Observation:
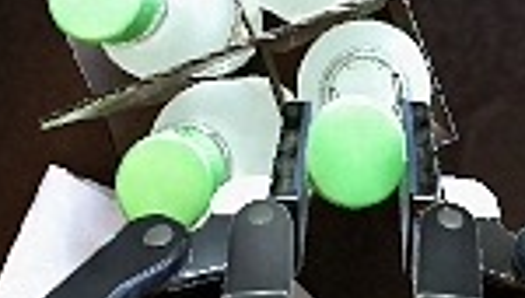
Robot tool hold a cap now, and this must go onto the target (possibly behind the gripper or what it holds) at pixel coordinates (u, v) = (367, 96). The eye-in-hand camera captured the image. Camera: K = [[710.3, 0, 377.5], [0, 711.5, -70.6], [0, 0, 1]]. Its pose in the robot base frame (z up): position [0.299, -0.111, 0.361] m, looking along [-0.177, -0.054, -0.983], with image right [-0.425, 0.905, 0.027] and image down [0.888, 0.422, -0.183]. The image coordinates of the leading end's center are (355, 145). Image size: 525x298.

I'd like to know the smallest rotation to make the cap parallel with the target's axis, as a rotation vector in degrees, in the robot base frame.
[0, 1, 0]

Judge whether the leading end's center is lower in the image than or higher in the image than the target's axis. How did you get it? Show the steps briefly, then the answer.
Leading end at (355, 145), target at (367, 96)
Gap along the axis ≈ 3.8 mm
Pushed straight on, it lands at (355, 143)
Its miss has a component of 47.2 px down in the image
Scale that way ≈ 3.87 px/mm
Offset = 47.2 / 3.87 = 12.2 mm
Answer: Lower

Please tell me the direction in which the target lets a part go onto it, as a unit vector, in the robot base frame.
[0.00, 0.00, -1.00]

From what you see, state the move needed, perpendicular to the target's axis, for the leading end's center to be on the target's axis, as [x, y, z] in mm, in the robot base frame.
[-12.3, -2.5, 0.0]

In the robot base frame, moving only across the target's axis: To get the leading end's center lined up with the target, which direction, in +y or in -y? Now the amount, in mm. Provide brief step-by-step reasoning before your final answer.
Move right ≈ 3.0 mm, along [-0.42, 0.91, 0.00]
Move down in the image ≈ -12.2 mm, along [0.91, 0.42, 0.00]
y: 3.0 × 0.91 + -12.2 × 0.42 = -2.4 mm
Answer: 2.4 mm -y
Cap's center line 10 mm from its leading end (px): (355, 149)
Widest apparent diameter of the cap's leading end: 102 px
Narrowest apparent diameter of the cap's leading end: 97 px
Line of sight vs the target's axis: 3°
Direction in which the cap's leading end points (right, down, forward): [-0.03, 0.20, 0.98]
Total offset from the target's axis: 12.5 mm
